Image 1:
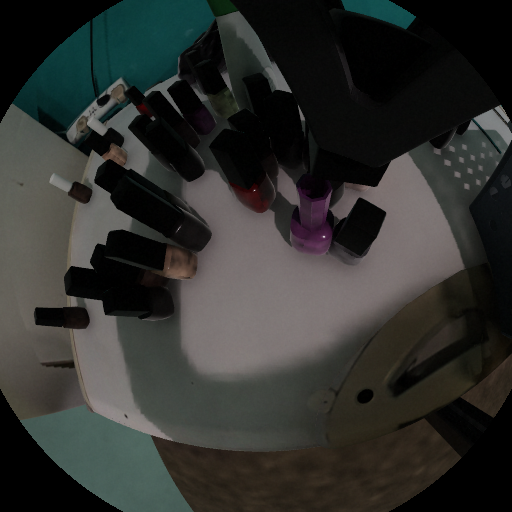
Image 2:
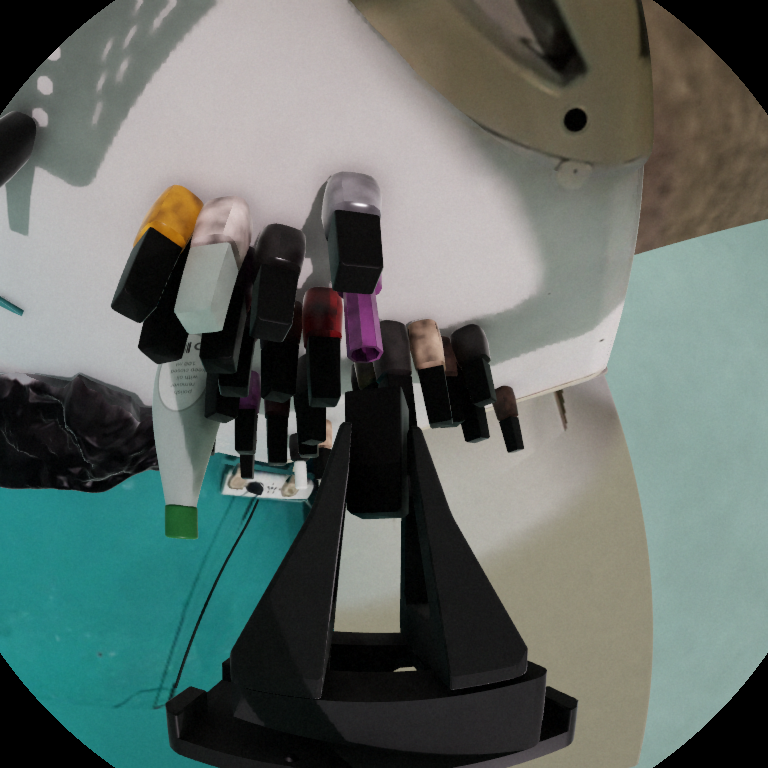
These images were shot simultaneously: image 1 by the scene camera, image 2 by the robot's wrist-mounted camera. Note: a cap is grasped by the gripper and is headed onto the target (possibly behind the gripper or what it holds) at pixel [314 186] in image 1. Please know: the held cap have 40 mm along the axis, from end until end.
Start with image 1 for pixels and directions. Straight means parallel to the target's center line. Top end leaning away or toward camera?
away
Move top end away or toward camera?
toward
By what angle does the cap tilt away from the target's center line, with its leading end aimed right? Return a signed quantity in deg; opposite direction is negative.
-7
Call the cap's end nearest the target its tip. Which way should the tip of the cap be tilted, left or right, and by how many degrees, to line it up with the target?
Right, 7 degrees
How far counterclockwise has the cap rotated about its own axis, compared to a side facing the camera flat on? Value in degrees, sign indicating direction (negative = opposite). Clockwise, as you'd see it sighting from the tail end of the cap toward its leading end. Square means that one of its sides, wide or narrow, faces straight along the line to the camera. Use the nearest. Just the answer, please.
+20
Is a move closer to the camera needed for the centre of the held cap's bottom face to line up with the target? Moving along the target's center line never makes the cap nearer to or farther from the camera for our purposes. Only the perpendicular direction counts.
no
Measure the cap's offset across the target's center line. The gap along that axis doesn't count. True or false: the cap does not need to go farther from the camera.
False
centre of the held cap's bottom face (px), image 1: (342, 156)
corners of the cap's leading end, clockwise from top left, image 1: (307, 131), (365, 140), (378, 187), (310, 178)
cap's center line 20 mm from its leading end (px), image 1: (360, 99)
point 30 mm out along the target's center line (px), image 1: (314, 133)
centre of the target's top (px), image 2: (364, 354)
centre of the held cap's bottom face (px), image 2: (378, 402)
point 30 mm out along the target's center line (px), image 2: (372, 423)
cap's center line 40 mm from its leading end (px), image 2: (378, 515)
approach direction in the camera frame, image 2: [-0.12, -0.90, 0.42]
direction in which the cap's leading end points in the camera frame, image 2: [-0.01, -0.85, 0.52]
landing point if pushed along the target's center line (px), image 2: (371, 342)
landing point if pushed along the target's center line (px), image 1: (333, 196)
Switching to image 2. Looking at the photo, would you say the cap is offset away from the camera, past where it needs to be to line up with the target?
No
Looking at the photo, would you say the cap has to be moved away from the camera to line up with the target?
Yes
